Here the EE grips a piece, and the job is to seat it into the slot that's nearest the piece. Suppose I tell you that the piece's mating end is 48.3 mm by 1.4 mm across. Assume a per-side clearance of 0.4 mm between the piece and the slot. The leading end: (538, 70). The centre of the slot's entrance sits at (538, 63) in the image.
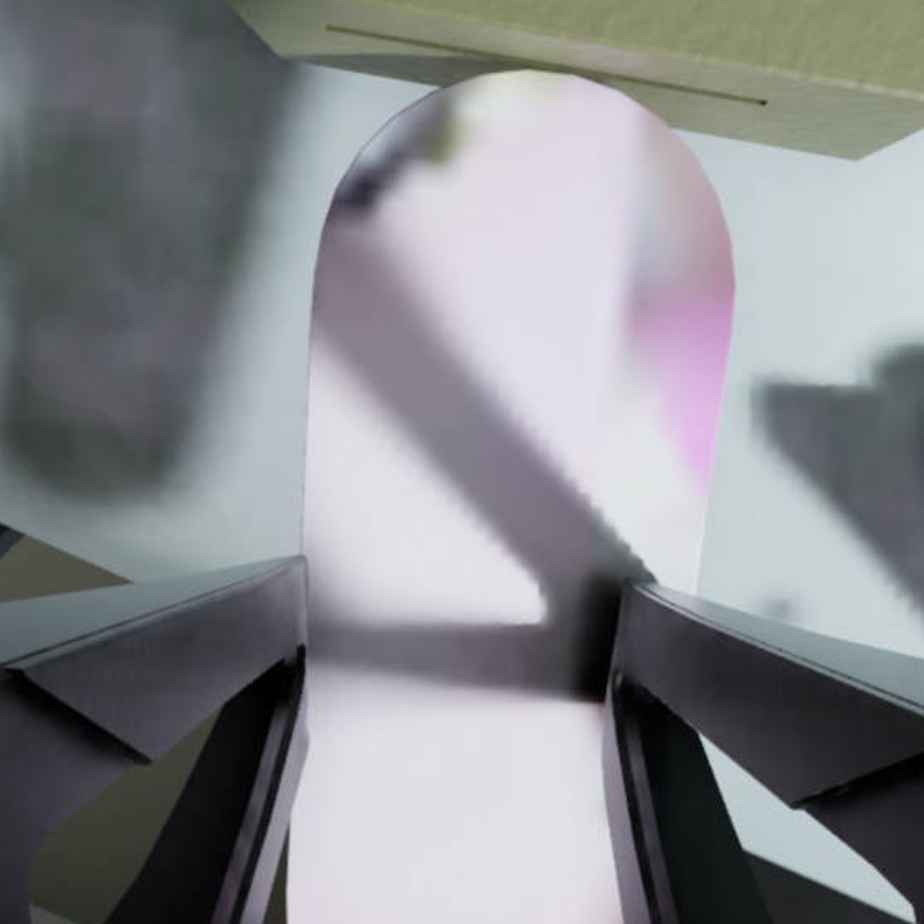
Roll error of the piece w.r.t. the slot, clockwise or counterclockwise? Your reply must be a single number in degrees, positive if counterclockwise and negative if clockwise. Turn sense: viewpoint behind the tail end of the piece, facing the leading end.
-2
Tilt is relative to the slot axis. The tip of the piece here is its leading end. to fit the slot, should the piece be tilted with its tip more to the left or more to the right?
right
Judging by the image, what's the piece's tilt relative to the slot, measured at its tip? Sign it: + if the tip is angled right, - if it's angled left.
-7°
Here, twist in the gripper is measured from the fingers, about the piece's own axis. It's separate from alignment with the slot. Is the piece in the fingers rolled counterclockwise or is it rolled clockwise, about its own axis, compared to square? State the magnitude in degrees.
4° counterclockwise
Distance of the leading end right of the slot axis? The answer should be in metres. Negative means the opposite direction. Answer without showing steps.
+0.0001
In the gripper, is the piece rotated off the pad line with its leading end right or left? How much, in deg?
0°
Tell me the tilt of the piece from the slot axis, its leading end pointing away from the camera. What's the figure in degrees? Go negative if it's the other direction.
+1
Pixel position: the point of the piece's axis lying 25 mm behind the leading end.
(518, 304)
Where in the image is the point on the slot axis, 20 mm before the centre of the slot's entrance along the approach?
(501, 251)
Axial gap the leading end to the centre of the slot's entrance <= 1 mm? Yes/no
Yes
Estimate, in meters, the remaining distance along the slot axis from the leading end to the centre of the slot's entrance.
0.0006 m
